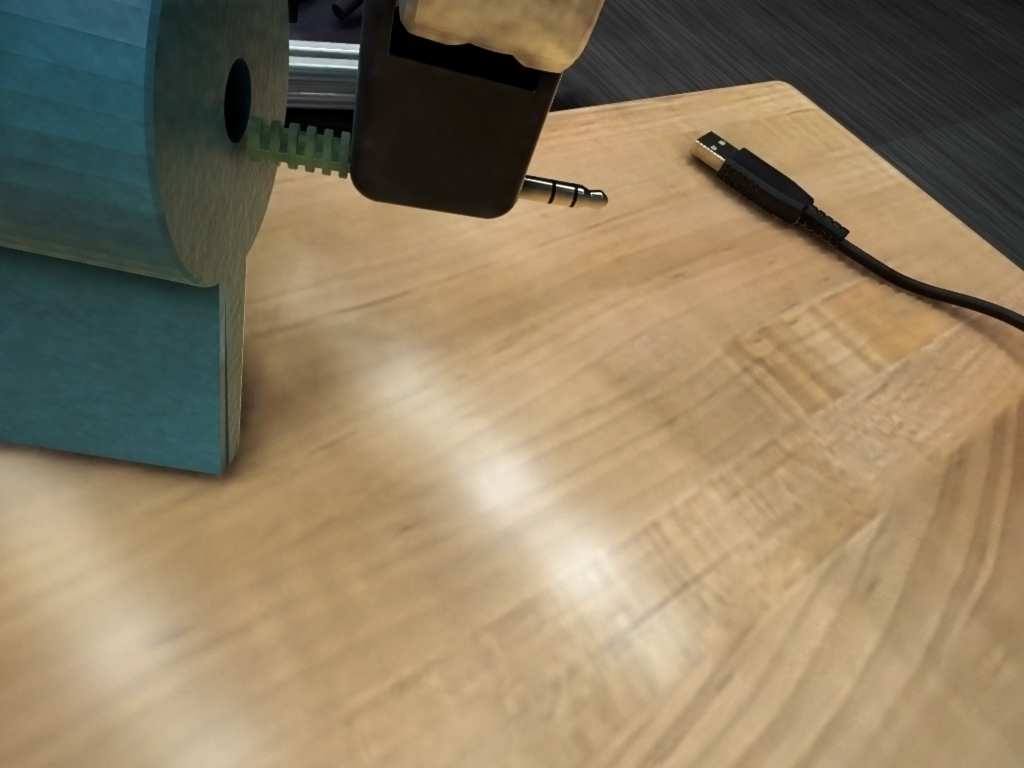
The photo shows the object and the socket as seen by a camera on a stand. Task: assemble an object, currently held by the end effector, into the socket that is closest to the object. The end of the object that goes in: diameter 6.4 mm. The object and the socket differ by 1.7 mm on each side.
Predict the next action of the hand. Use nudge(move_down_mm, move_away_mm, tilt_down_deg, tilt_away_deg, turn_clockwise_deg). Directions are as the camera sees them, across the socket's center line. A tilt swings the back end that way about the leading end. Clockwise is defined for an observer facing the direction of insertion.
nudge(-4.0, -2.4, 4, -8, 0)
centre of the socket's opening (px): x=238, y=101
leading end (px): x=250, y=138
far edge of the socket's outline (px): x=250, y=105
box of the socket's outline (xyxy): [224, 58, 251, 143]
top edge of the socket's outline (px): x=242, y=58
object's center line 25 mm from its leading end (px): x=439, y=172
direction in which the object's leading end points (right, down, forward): [-0.96, -0.08, -0.28]
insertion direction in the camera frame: [-0.97, -0.19, -0.16]
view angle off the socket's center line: 72.5 deg
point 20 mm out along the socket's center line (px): x=398, y=142
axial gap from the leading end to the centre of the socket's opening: 1.2 mm
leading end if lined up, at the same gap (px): x=248, y=104
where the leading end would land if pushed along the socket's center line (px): x=241, y=136
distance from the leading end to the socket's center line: 4.7 mm
